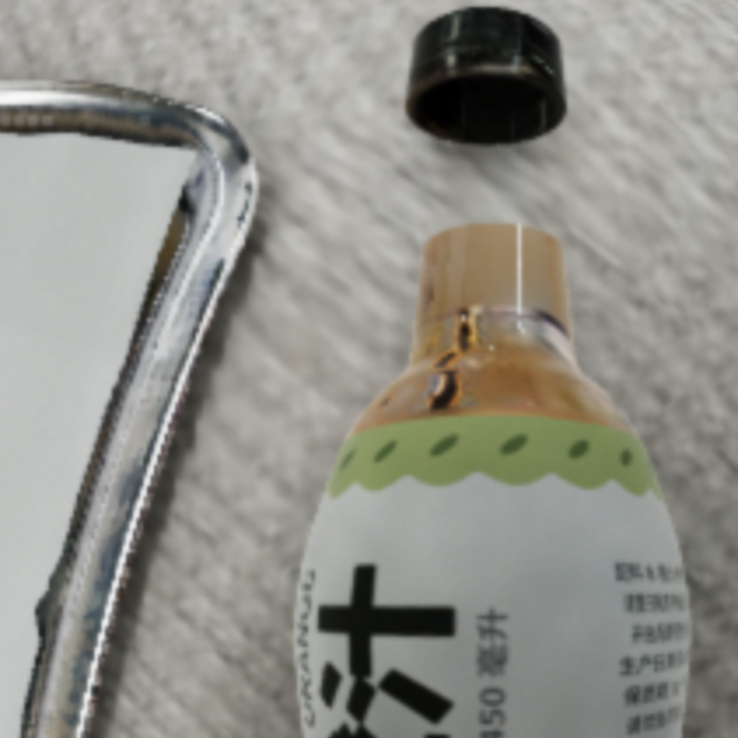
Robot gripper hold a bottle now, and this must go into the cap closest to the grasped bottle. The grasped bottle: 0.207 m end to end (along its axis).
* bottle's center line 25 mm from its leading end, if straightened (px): (491, 378)
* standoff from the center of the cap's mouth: 34 mm
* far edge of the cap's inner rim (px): (485, 143)
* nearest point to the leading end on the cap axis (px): (483, 256)
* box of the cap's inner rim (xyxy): [412, 75, 558, 143]

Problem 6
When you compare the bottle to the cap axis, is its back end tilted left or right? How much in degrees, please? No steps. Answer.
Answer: 1° right
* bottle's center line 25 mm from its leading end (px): (493, 376)

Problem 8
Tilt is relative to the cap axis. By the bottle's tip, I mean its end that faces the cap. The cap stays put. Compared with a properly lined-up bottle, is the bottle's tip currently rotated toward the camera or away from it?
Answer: The tip is rotated 4° away from the camera.

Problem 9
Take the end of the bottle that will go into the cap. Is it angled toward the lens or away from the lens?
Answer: Away from the lens

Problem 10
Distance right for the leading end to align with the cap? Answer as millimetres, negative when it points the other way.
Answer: -2
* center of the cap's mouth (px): (485, 111)
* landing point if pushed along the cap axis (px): (494, 107)
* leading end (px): (492, 253)

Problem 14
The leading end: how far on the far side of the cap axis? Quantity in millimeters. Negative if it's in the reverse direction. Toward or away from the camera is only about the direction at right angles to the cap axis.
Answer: -2

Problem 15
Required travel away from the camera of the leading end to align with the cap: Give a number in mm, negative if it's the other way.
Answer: 2
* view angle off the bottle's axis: 65°
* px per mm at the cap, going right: 5.1
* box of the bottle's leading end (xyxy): [421, 222, 564, 279]
